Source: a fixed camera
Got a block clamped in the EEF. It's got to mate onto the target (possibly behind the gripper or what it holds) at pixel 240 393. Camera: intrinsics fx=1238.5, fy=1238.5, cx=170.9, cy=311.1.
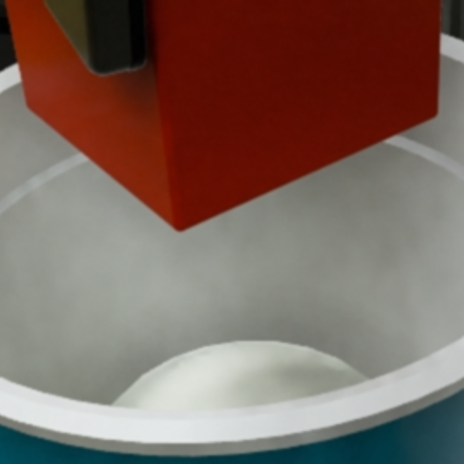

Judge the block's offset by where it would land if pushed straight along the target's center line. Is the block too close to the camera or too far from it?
Too far

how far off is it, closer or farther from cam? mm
farther, 16 mm

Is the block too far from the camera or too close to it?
Too far from the camera, by 16 mm.

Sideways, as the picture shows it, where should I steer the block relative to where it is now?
Further left

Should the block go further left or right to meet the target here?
left

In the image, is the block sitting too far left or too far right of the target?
Right
